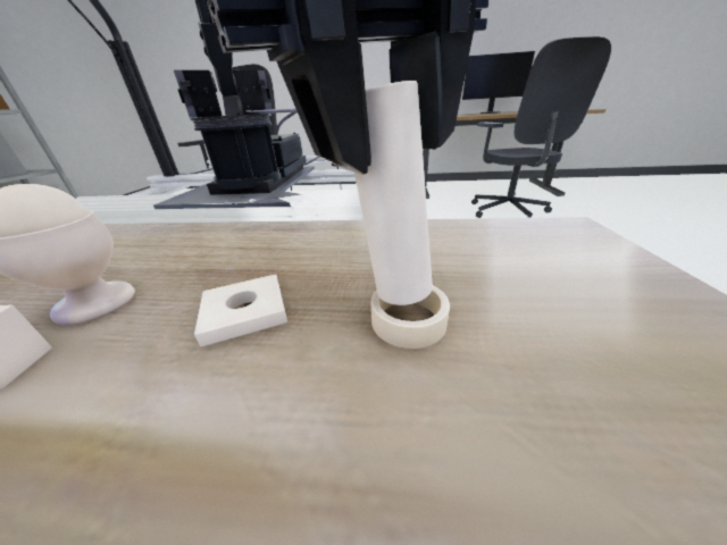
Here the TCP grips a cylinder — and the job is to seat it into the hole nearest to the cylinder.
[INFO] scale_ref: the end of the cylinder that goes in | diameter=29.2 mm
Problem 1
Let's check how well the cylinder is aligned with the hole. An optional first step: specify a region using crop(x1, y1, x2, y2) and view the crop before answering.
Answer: crop(220, 60, 560, 400)
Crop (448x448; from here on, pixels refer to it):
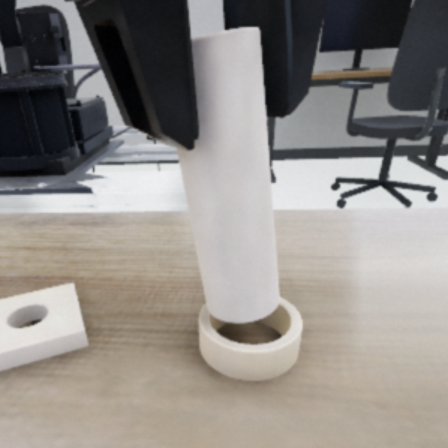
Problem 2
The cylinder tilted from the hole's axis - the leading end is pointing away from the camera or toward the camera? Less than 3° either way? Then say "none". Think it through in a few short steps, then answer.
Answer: If it were straight, the cylinder would be seen about 55° from end-on
It's seen about 57° from end-on
Its tail end leans 57 - 55 = 2° away from the camera, so its leading end points toward the camera
Answer: none
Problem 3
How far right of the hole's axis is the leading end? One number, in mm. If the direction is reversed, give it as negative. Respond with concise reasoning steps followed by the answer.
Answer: Leading end at (242, 301), hole at (249, 315)
Gap along the axis ≈ 4.3 mm
Pushed straight in, it lands at (242, 310)
Its miss has a component of 7.4 px left
Scale that way ≈ 2.49 px/mm
Offset = 7.4 / 2.49 = 3.0 mm
Answer: -3.0
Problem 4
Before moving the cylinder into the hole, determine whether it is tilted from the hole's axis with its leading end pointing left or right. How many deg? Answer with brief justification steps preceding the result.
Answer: Leading end at (242, 301)
50 mm back along its center line: (226, 178)
If it were straight, that would be at (247, 177)
The difference has a component of 21.2 px left
At about 3.0 px/mm, that's 21.2 / 3.0 = 7.1 mm
Its tail end leans asin(7.1 / 50) = 8° that way, so its leading end points right
Answer: right, 8°
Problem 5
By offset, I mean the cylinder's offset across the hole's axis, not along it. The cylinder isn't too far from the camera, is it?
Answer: Yes, it is.
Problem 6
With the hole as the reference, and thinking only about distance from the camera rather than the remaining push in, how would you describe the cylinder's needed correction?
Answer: Closer to the camera
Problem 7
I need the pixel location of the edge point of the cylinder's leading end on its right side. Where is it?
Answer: (279, 299)
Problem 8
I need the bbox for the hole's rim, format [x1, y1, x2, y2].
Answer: [208, 293, 291, 343]
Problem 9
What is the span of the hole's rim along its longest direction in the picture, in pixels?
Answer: 83 px
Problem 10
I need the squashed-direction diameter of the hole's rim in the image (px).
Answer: 50 px
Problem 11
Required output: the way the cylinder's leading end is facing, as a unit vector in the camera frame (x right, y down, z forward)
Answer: [0.19, 0.86, 0.48]
